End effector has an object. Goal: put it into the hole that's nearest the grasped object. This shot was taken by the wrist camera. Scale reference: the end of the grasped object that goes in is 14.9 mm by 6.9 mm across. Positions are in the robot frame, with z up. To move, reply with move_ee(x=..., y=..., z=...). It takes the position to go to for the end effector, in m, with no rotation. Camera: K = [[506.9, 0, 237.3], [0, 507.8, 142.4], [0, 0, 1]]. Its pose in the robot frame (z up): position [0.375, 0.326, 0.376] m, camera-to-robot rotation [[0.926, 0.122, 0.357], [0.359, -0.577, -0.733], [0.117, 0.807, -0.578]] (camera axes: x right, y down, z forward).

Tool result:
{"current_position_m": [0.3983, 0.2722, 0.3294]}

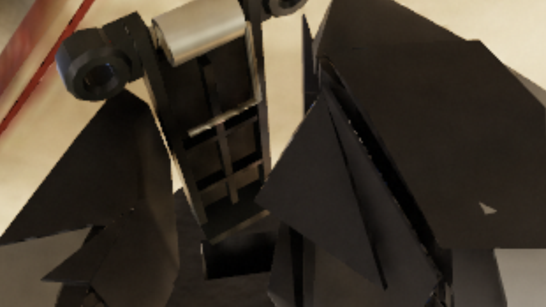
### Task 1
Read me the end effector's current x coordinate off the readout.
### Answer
0.3983 m
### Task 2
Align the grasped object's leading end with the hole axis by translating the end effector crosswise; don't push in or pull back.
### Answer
move_ee(x=0.3987, y=0.2724, z=0.3328)
